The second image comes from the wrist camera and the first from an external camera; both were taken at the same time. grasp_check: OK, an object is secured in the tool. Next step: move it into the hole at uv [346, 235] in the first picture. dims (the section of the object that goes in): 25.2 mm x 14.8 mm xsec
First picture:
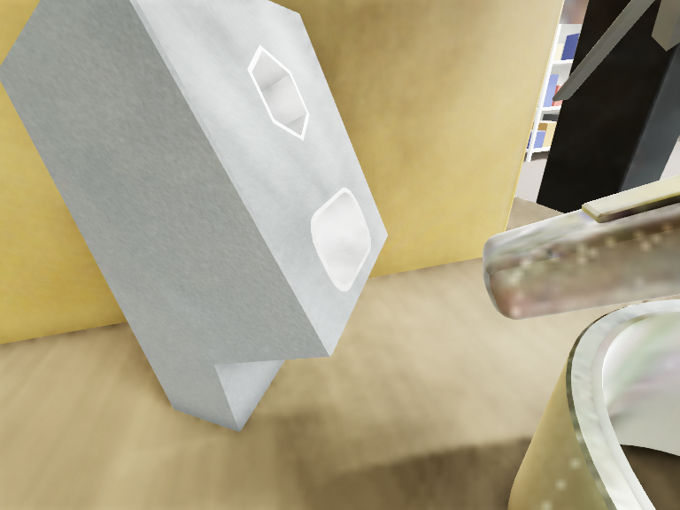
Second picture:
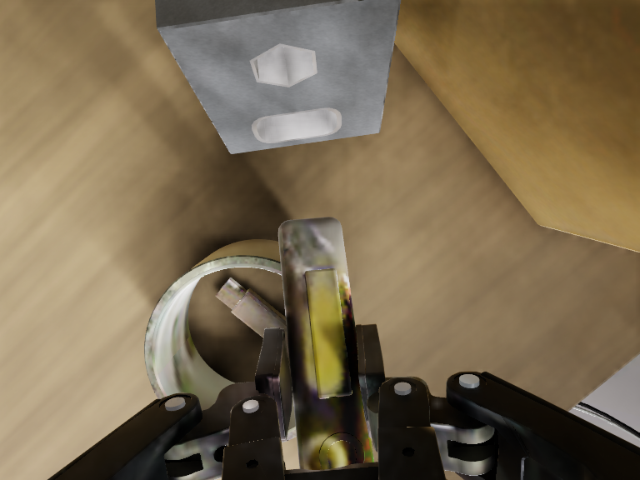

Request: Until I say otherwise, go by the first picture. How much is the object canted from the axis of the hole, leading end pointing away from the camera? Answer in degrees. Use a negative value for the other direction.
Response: 3
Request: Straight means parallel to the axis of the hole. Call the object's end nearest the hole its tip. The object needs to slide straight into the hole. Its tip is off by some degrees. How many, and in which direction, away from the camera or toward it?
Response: 3 degrees, away from the camera.
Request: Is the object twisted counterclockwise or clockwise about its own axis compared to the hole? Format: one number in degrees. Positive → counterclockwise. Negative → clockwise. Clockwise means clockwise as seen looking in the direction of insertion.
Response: -8
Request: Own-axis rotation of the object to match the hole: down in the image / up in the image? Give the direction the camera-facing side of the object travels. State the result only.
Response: down
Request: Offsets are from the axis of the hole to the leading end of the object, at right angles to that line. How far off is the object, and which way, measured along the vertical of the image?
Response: 19 mm toward the bottom
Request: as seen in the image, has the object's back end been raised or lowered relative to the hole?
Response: it's been raised.
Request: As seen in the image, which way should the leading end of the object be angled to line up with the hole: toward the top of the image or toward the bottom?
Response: top
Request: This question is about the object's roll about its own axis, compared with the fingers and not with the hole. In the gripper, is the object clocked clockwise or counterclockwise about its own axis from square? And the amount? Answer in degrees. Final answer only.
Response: 8 degrees clockwise
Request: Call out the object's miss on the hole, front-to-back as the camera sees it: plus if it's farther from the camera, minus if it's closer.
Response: +8 mm
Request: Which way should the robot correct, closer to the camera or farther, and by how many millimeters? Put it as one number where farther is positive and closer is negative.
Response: -8 mm
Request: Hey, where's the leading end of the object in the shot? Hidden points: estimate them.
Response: [486, 277]
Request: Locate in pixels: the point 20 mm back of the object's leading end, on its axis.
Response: [587, 254]
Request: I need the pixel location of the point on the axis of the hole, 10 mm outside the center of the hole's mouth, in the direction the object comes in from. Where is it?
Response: [379, 225]
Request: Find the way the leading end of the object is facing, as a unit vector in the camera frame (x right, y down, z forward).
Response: [-0.81, 0.29, 0.50]
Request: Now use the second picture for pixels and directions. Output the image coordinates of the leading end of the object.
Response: [308, 221]
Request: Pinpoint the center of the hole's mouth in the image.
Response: [297, 126]
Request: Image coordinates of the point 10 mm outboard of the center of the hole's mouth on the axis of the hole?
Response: [300, 151]
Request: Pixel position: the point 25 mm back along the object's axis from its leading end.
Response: [315, 282]
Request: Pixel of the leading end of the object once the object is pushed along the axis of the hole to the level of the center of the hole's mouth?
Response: [299, 149]
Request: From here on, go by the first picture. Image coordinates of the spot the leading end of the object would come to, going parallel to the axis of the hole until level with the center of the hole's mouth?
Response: [372, 297]
